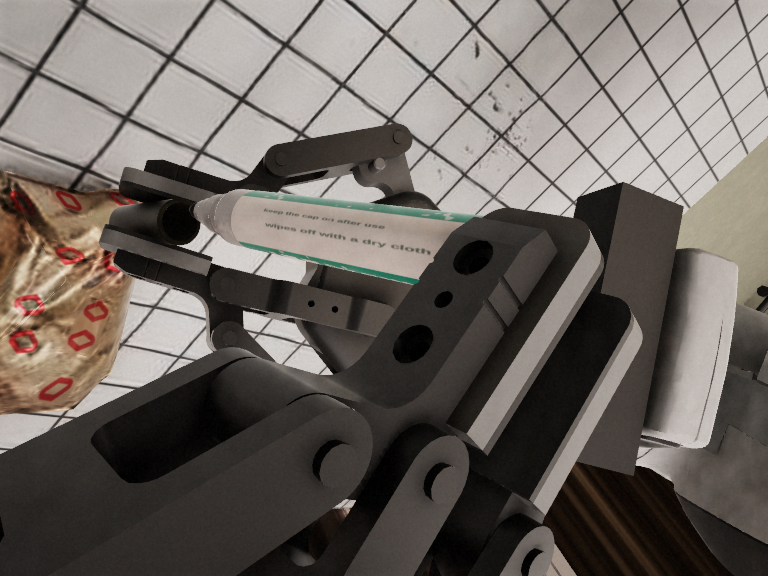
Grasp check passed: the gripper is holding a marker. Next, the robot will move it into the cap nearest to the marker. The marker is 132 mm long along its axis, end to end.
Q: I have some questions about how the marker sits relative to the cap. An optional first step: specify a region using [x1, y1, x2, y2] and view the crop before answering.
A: [60, 140, 240, 320]
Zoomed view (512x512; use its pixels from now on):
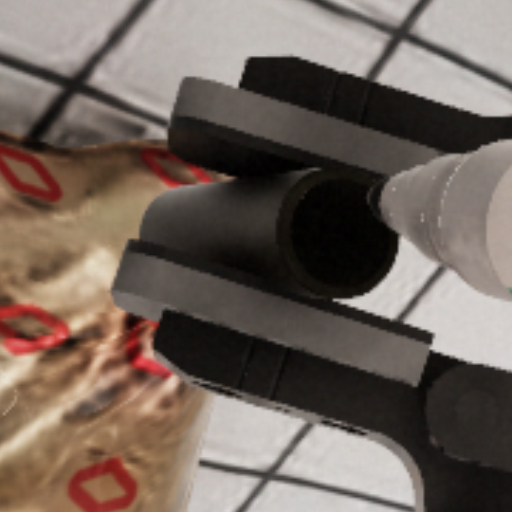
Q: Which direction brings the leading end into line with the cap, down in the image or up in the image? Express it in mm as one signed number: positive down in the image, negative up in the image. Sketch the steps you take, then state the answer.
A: Leading end at (372, 197), cap at (341, 233)
Gap along the axis ≈ 22.8 mm
Pushed straight in, it lands at (275, 202)
Its miss has a component of 33.7 px up in the image
Scale that way ≈ 8.5 px/mm
Offset = 33.7 / 8.5 = 4.0 mm
Final answer: 4.0
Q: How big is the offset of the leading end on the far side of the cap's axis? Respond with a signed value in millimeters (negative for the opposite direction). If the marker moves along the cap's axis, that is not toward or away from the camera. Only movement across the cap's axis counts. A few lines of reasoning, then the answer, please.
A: Leading end at (372, 197), cap at (341, 233)
Gap along the axis ≈ 22.8 mm
Pushed straight in, it lands at (275, 202)
Its miss has a component of 63.6 px closer to the camera
Scale that way ≈ 7.87 px/mm
Offset = 63.6 / 7.87 = 8.1 mm
Final answer: -8.1
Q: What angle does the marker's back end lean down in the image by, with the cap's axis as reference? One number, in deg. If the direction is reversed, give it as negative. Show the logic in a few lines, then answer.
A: Leading end at (372, 197)
20 mm back along its center line: (467, 212)
If it were straight, that would be at (469, 191)
The difference has a component of 21.0 px down in the image
At about 9.93 px/mm, that's 21.0 / 9.93 = 2.1 mm
Its back end leans asin(2.1 / 20) = 6° that way, so its leading end points up in the image
Final answer: 6
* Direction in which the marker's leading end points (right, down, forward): [-0.68, -0.16, 0.71]
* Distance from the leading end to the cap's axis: 9.0 mm
